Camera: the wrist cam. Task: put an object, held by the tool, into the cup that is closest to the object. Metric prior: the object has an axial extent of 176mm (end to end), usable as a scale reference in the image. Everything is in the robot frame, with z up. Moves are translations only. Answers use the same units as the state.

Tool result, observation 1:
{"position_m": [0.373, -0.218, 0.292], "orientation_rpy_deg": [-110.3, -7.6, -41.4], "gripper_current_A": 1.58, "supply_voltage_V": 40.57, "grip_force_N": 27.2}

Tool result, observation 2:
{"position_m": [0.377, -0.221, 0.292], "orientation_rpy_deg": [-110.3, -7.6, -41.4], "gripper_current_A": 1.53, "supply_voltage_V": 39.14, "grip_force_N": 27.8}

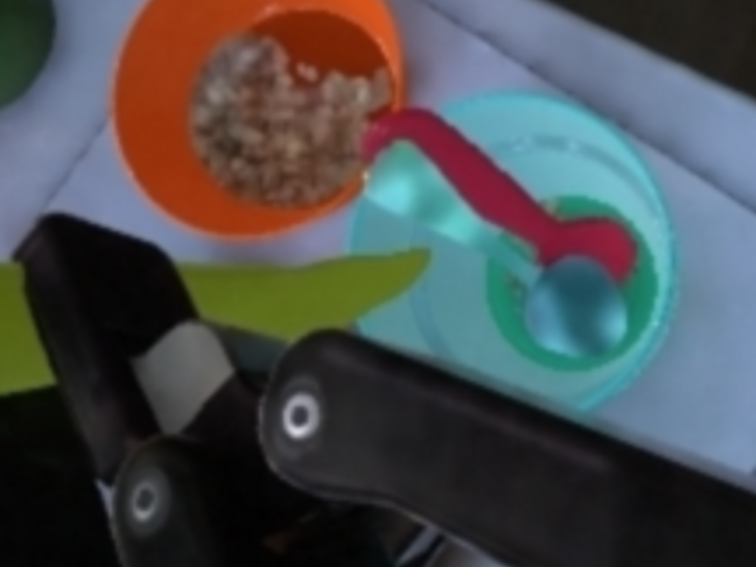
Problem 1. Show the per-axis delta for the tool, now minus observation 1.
[0.004, -0.003, 0.000]

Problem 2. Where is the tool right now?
[0.377, -0.221, 0.292]
